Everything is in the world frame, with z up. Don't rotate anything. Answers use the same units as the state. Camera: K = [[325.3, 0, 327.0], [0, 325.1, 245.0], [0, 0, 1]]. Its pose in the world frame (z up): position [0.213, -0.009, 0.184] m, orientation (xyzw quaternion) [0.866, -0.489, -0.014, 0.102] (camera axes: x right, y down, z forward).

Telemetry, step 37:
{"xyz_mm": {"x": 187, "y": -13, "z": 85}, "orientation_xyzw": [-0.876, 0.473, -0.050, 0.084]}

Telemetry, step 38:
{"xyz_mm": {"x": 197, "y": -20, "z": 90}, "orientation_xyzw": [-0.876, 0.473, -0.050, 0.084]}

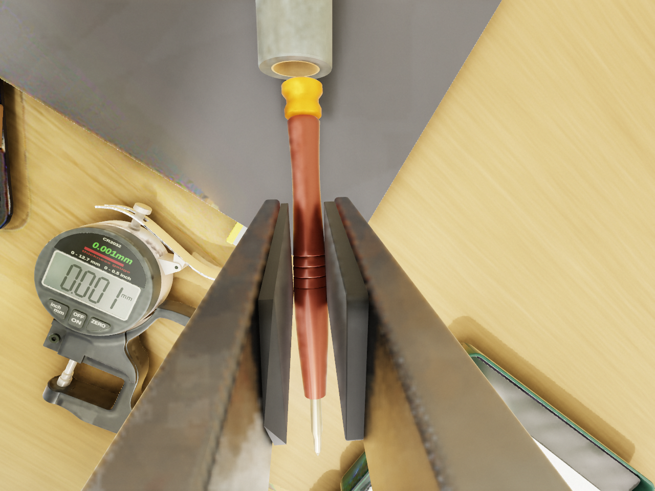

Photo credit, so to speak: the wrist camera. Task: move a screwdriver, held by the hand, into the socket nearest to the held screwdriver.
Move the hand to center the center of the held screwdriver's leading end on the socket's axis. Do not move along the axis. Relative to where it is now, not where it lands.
{"x": -1, "y": 1, "z": -8}
